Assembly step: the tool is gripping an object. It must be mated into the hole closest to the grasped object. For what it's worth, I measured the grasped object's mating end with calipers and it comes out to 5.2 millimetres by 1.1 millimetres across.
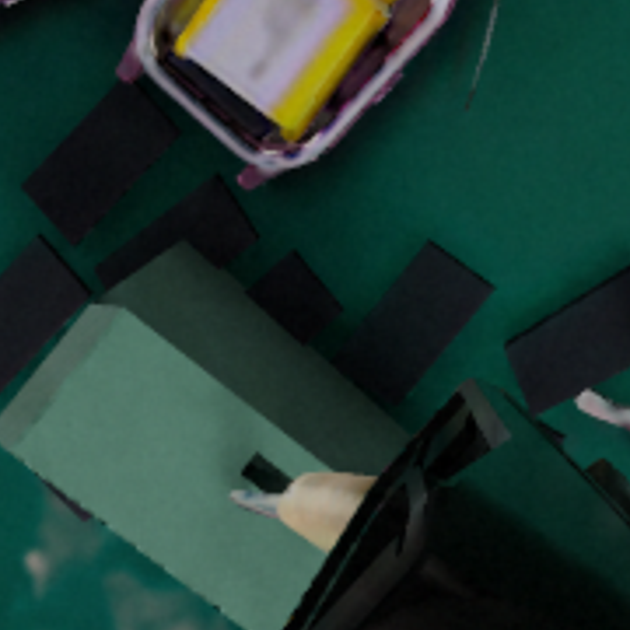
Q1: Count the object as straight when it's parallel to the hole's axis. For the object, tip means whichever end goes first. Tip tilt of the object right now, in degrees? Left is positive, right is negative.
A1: +2°
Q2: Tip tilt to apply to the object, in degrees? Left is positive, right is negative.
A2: -2°
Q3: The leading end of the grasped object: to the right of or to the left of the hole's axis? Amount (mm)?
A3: 4.1 mm left
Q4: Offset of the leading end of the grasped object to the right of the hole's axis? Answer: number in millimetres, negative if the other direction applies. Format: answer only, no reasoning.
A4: -4.1
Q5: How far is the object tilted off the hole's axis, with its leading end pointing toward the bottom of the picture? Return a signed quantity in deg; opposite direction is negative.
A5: +3
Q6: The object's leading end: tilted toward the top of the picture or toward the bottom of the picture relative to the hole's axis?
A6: down
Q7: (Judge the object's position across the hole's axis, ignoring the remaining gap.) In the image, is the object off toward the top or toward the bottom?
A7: Bottom
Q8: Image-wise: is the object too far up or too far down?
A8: Too far down
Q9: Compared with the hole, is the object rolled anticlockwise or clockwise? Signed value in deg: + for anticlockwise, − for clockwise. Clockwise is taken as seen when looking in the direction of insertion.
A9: +2
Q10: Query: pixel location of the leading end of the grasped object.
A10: [239, 500]
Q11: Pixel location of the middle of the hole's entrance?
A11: [271, 481]
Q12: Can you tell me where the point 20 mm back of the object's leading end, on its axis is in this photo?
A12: [281, 508]
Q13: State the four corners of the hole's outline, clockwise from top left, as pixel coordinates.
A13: [256, 451], [304, 488], [287, 510], [239, 473]
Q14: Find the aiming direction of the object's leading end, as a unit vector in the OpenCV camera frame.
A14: [-0.36, 0.13, 0.92]
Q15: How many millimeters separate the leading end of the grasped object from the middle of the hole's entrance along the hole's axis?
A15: Unclear when looking along the axis: roughly 0 to 20 mm. A look from the side would settle it.
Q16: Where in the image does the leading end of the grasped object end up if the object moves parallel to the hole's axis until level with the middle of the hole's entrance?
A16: [237, 499]
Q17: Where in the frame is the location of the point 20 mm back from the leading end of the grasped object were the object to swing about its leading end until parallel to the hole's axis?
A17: [274, 520]
